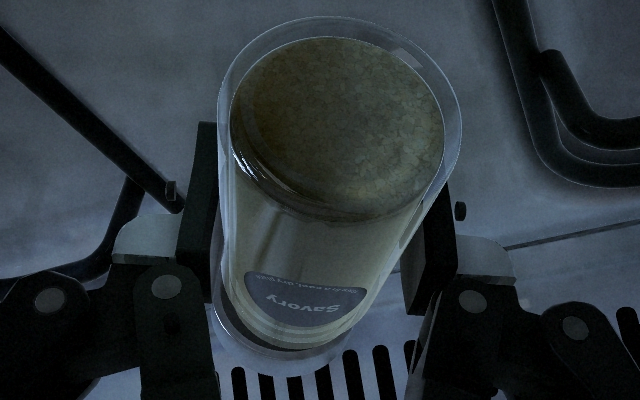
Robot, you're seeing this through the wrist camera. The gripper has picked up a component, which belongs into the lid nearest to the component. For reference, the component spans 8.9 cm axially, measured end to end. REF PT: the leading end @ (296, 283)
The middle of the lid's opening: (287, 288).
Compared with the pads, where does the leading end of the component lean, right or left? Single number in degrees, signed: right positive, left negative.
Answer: -1.4

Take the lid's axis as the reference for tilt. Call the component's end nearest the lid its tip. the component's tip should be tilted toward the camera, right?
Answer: yes

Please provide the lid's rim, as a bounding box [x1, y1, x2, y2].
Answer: [220, 232, 351, 350]

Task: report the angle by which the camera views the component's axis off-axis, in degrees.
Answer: 20.7

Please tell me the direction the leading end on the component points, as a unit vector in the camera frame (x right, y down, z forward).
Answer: [-0.12, 0.46, 0.88]

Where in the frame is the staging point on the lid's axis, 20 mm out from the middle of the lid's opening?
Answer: (294, 252)

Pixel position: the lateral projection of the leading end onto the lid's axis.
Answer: (288, 282)

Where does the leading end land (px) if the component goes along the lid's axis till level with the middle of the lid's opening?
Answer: (295, 289)
